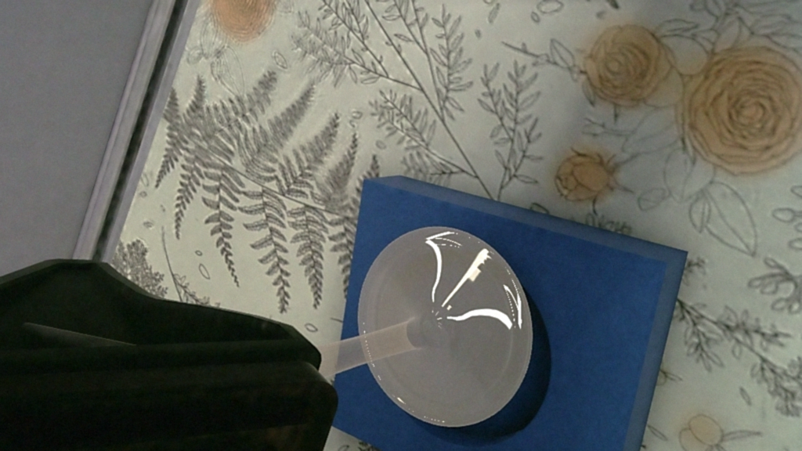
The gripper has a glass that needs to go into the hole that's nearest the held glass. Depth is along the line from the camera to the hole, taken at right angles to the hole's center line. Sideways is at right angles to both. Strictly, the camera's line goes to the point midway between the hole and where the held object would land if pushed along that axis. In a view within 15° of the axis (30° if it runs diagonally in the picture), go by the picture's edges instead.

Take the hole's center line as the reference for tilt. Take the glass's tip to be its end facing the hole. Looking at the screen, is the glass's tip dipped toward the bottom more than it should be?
Yes
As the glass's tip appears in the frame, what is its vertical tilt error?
Tip tilted down
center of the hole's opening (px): [457, 348]
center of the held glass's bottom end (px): [441, 326]
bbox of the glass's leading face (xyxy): [361, 227, 533, 425]
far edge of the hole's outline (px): [384, 380]
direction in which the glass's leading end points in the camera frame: [0.55, -0.05, 0.83]
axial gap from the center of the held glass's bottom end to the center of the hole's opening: 3.5 mm
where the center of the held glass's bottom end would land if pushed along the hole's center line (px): [446, 323]
